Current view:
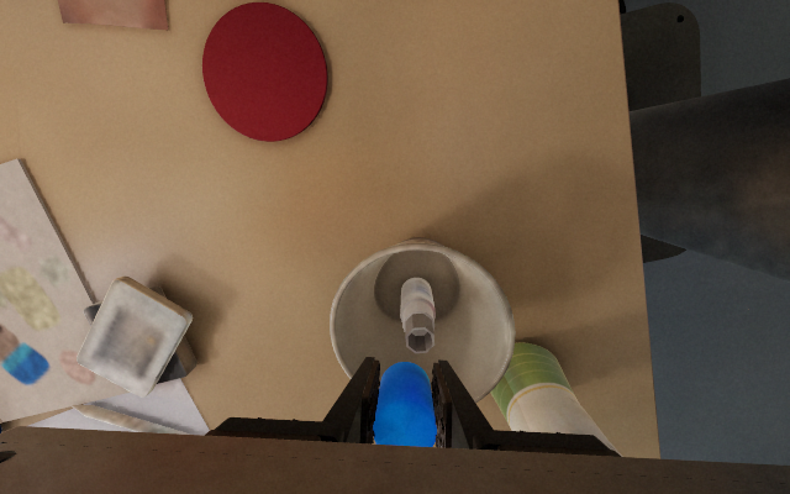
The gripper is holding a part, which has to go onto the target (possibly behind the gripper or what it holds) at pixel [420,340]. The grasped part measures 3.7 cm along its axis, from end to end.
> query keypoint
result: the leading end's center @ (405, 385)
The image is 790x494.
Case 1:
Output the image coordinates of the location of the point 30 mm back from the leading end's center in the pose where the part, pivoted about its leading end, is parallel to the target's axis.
(405, 435)
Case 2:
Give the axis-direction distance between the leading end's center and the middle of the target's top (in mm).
47.4 mm
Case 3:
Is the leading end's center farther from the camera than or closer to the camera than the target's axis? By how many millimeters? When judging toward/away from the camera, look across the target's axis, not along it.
closer, 3.7 mm
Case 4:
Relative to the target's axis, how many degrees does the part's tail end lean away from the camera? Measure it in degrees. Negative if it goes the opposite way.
-11
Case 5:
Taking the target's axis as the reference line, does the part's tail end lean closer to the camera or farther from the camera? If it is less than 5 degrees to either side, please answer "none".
closer
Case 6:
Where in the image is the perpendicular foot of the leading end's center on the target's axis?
(424, 392)
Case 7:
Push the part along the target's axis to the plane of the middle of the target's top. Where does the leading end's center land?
(405, 335)
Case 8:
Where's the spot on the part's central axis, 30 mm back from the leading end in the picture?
(404, 422)
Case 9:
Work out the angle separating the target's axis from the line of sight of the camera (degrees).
30 degrees
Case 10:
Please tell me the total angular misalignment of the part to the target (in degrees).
11 degrees
